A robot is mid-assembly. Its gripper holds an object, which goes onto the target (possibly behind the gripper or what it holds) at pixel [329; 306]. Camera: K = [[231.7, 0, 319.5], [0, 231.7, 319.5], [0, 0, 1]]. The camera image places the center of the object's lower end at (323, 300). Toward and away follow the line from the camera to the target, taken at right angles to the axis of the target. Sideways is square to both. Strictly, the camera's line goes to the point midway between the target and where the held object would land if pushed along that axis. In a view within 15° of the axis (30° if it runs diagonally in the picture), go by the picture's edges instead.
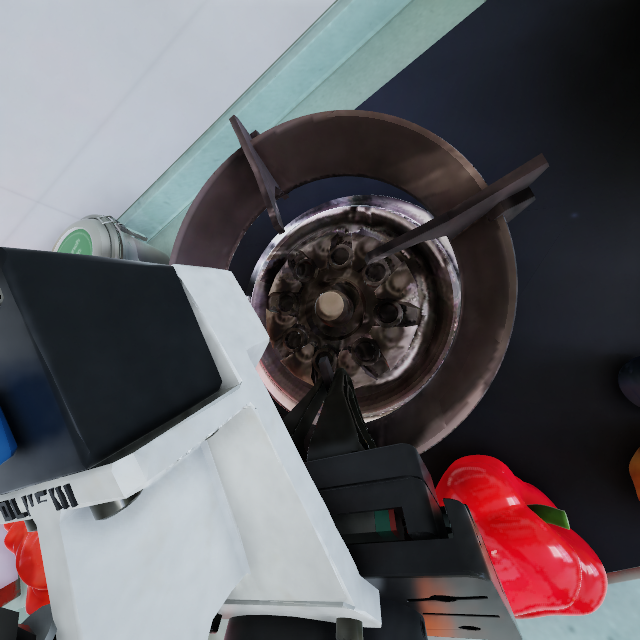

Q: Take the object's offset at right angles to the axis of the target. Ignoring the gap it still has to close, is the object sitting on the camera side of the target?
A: No

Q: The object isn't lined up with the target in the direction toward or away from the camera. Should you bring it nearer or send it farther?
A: Nearer

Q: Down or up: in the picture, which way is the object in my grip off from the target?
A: up

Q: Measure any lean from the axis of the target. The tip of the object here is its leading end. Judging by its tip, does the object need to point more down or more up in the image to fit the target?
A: down

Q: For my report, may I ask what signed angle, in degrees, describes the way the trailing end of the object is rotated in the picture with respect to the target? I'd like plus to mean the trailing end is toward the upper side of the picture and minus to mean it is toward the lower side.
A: -4°

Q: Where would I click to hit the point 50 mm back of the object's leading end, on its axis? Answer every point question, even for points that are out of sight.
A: (296, 289)

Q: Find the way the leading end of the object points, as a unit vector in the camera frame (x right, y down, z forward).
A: [0.36, 0.06, 0.93]

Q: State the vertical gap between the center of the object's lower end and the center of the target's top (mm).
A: 10 mm

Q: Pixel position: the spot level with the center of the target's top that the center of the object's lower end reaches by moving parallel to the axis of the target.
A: (327, 302)
